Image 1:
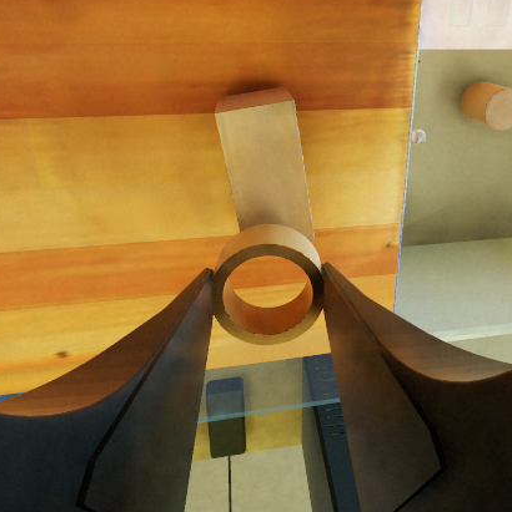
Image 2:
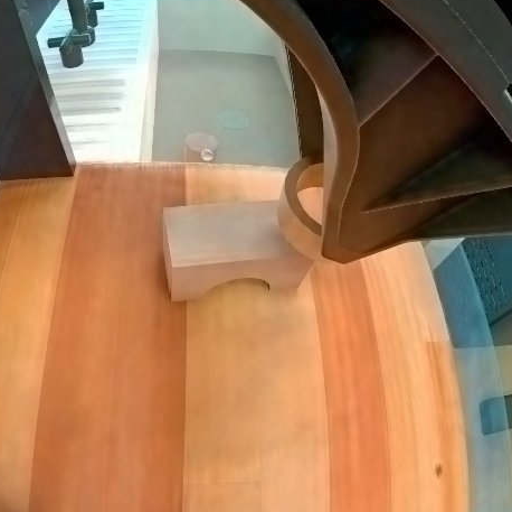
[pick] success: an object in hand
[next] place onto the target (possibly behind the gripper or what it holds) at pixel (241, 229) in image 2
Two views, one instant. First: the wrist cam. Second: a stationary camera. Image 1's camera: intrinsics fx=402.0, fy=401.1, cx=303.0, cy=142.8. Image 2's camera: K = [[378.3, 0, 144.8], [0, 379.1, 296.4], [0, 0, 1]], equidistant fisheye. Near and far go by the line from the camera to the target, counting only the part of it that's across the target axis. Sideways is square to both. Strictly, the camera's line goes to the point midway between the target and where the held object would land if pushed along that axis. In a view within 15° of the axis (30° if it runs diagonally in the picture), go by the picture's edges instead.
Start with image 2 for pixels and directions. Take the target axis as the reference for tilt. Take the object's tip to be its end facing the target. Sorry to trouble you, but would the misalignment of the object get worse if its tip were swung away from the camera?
Yes

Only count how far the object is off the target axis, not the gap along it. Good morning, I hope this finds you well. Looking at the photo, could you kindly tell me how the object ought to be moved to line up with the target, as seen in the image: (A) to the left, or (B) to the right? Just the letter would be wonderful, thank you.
A

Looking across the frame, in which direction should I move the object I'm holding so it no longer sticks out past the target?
To the left.
